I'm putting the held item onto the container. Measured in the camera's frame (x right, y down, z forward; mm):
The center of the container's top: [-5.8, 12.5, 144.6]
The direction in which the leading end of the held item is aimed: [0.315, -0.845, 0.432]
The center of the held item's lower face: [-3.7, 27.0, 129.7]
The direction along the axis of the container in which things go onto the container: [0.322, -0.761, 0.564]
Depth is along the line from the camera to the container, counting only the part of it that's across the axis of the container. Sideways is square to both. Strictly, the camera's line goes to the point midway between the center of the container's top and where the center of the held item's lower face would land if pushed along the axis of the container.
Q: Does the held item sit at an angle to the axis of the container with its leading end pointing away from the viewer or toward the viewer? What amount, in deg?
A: 8.8° toward
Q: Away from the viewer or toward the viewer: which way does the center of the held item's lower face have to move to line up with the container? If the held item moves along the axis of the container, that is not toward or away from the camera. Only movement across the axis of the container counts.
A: Away
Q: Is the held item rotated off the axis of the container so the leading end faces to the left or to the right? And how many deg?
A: 2.0° left
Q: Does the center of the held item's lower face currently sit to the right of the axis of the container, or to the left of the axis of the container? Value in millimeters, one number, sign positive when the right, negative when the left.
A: 8
